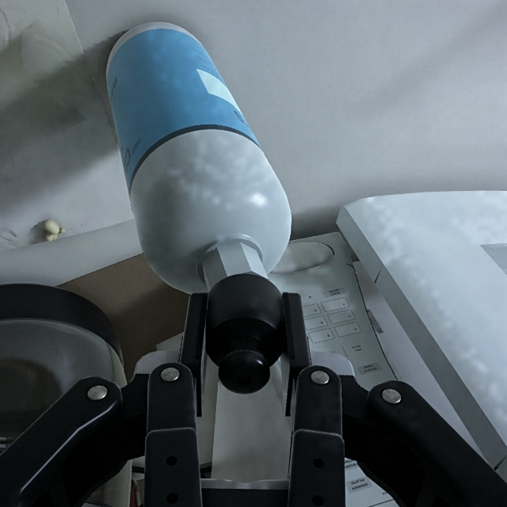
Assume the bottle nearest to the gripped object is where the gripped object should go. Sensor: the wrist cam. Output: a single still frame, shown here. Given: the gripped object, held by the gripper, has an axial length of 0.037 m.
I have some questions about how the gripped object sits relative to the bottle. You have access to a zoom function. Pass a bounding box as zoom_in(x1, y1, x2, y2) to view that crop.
zoom_in(160, 200, 370, 410)
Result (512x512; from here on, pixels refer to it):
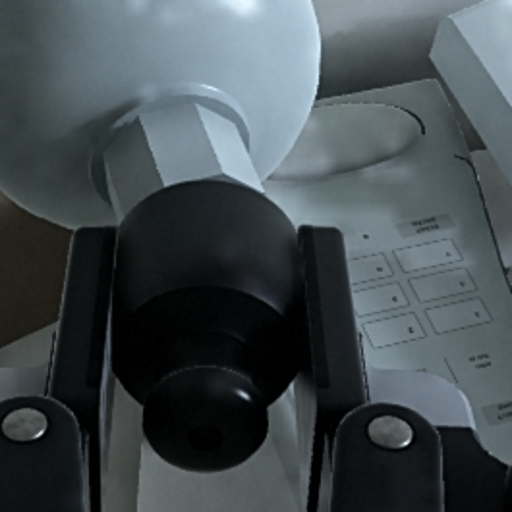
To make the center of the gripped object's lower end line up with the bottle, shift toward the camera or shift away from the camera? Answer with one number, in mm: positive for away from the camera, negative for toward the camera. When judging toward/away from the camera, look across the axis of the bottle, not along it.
0.0
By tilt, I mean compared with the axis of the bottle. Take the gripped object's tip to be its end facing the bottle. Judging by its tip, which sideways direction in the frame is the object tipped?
Right
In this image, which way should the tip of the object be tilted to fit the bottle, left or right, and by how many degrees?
Left, 13 degrees
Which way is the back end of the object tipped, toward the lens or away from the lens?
Toward the lens
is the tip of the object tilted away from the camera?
yes
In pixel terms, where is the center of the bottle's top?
[198, 229]
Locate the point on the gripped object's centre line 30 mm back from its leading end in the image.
[205, 399]
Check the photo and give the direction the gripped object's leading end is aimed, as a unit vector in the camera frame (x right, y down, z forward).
[-0.01, -0.54, 0.84]
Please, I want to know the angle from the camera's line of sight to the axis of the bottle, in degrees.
49°
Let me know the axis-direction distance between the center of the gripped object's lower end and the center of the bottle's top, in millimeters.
4.8 mm
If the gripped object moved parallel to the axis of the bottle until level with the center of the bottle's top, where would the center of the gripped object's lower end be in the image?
[197, 229]
